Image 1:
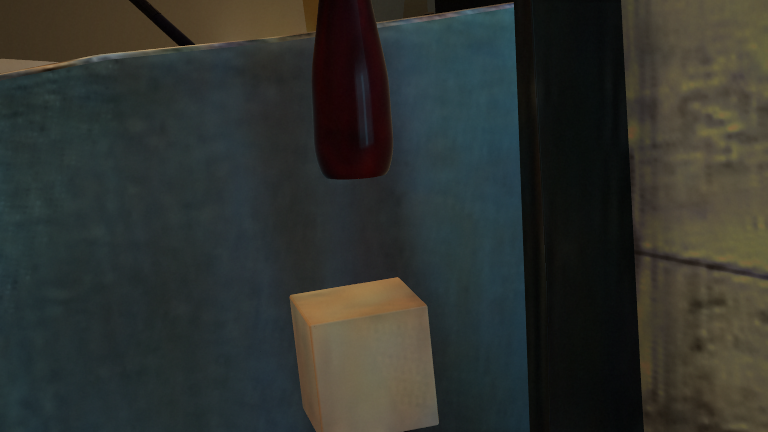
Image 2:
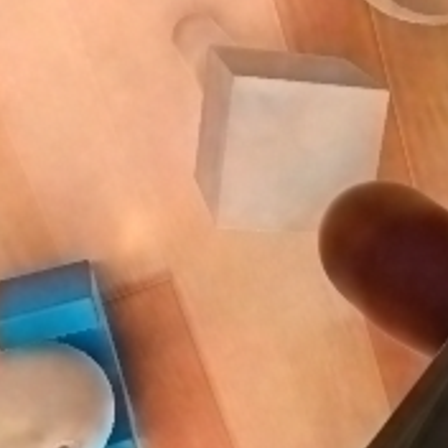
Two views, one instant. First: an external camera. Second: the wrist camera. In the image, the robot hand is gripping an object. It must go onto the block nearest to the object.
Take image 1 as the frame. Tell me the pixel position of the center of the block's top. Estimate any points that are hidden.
[356, 299]
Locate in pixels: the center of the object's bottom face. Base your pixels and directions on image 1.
[355, 175]
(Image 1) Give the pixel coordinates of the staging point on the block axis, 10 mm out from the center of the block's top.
[351, 259]
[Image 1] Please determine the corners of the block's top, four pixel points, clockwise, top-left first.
[288, 294], [399, 275], [428, 305], [309, 325]
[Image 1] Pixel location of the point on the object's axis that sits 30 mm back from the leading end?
[347, 47]
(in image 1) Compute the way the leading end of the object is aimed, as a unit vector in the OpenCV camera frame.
[0.06, 0.99, 0.16]
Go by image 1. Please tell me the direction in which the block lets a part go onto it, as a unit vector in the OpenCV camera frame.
[0.10, 0.97, 0.24]
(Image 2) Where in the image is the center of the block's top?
[303, 159]
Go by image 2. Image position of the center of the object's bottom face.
[366, 231]
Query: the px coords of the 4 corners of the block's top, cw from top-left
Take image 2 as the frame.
[232, 73], [392, 89], [367, 237], [215, 229]
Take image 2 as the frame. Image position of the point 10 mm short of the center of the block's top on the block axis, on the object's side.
[317, 176]
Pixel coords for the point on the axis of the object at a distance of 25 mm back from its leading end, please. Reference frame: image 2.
[434, 286]
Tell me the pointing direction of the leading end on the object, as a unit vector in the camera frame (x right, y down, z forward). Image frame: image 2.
[-0.33, -0.30, 0.90]
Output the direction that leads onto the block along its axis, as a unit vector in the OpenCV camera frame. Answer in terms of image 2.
[-0.26, -0.36, 0.90]
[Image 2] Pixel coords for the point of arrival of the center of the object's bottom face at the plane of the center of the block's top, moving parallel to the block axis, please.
[317, 171]
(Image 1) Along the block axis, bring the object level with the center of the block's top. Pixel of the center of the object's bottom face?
[369, 299]
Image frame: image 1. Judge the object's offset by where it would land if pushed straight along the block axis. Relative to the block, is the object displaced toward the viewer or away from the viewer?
Toward the viewer
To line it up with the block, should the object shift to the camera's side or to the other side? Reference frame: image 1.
the other side
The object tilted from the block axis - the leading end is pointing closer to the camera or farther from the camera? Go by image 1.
Closer
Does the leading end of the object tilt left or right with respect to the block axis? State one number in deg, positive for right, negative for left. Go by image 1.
-2
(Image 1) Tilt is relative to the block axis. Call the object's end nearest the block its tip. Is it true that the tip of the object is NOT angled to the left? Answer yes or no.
no
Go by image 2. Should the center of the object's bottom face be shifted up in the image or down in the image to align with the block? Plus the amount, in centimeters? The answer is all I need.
Up, 0.23 cm
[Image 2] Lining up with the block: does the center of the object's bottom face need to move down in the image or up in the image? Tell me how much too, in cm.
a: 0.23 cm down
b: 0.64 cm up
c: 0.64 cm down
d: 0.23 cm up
d
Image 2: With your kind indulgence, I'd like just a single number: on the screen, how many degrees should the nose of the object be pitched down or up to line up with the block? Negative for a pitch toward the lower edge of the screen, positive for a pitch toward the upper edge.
+3°
